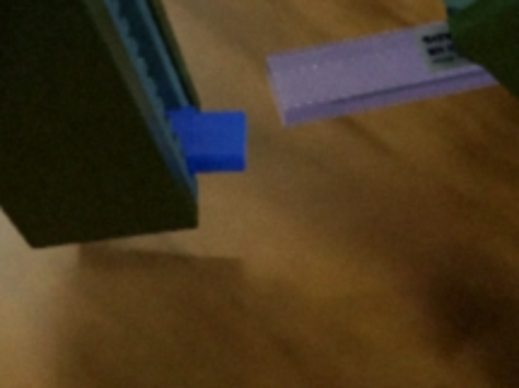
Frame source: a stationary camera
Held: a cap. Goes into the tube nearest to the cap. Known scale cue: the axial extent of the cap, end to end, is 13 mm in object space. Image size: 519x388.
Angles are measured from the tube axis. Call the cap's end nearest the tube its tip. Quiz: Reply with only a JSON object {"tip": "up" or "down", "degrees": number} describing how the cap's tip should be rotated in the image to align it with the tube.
{"tip": "up", "degrees": 10}
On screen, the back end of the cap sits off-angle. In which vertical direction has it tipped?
Up
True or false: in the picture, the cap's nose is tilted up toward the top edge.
False
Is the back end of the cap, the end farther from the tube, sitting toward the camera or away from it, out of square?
Away from it
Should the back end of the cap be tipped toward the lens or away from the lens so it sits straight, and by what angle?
Toward the lens, 10°
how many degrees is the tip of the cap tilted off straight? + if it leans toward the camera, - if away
+10°
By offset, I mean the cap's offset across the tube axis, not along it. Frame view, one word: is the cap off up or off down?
down
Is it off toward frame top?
No
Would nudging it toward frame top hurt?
No
